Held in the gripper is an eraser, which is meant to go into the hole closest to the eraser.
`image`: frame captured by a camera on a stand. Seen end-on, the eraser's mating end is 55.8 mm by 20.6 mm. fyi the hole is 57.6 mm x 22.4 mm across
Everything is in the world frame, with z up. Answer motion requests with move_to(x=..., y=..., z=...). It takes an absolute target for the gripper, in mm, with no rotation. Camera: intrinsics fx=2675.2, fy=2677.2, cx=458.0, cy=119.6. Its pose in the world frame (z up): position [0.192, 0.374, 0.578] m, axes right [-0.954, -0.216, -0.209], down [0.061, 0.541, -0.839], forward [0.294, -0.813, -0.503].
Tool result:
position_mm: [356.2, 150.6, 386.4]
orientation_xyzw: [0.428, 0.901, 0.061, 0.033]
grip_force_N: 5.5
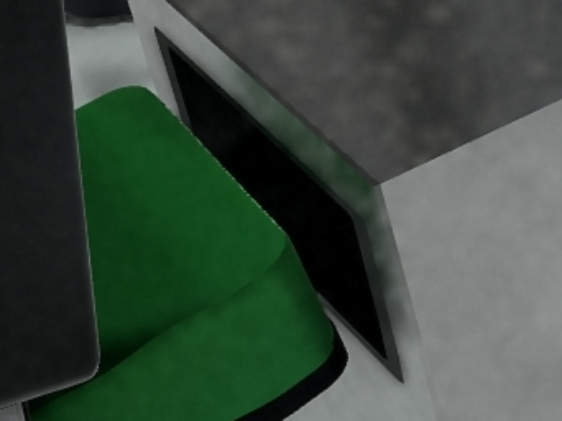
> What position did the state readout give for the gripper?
[356.2, 150.6, 386.4]
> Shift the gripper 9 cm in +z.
move_to(x=356.2, y=150.6, z=476.4)
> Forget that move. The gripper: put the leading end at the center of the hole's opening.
move_to(x=355.4, y=143.7, z=384.1)
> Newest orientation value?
[0.428, 0.901, 0.061, 0.033]
